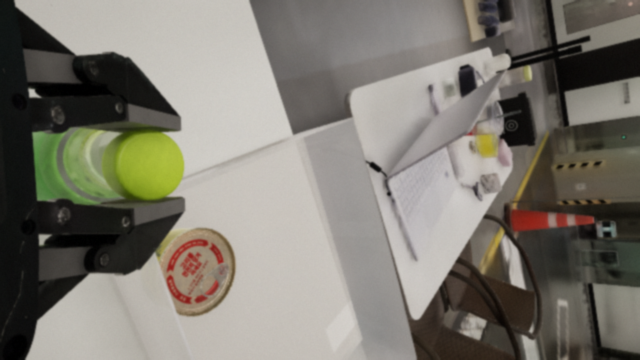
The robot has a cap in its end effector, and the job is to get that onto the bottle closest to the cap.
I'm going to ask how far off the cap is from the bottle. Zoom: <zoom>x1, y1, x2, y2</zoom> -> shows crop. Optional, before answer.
<zoom>40, 90, 190, 240</zoom>
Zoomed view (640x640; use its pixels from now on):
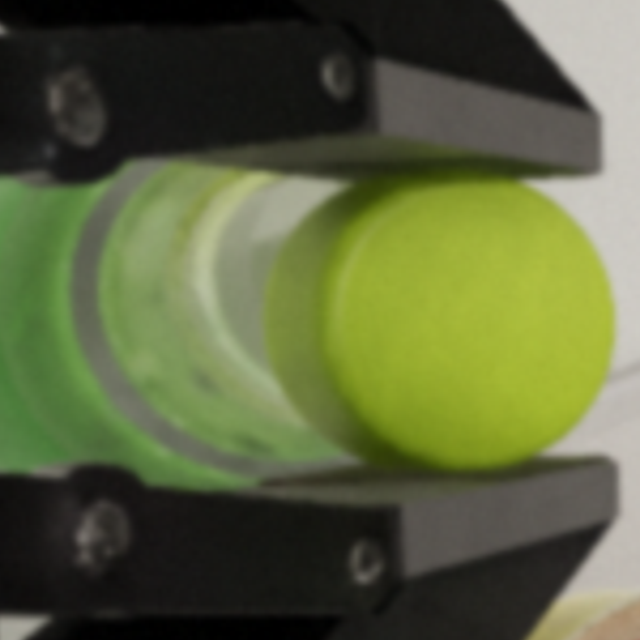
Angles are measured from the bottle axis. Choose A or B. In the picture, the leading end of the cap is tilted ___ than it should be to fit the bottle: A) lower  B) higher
B
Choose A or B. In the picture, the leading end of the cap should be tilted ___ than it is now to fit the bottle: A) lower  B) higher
A
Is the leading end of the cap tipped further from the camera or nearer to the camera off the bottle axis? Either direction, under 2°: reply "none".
none
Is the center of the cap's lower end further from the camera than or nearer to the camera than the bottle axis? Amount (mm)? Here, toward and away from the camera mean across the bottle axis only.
4 mm nearer
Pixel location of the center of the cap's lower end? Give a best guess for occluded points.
(423, 322)
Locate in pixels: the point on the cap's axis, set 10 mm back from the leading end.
(472, 321)
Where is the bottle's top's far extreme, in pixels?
(495, 238)
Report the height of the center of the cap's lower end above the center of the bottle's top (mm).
13
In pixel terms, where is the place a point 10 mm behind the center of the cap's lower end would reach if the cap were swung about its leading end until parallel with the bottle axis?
(468, 311)
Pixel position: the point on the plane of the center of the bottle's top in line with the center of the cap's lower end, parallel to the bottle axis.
(373, 335)
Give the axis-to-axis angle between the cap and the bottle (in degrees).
6
